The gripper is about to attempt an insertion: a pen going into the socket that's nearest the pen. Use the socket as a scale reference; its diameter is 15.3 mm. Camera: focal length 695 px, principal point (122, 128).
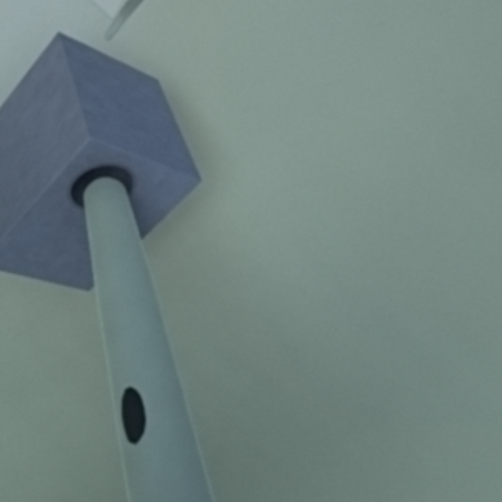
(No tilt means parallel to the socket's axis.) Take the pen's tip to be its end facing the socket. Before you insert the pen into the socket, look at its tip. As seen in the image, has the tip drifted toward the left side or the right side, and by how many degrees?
The right side, 3 degrees
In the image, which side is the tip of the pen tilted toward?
Right
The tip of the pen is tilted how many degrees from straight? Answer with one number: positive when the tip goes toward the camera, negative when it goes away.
-13°
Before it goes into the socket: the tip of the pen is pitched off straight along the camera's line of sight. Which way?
Away from the lens
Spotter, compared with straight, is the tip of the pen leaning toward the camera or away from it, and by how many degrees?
Away from the camera, 13°
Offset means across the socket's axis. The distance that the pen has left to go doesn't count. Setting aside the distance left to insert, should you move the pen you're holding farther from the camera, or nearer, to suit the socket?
Farther
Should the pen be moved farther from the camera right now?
Yes
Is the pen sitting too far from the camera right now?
No
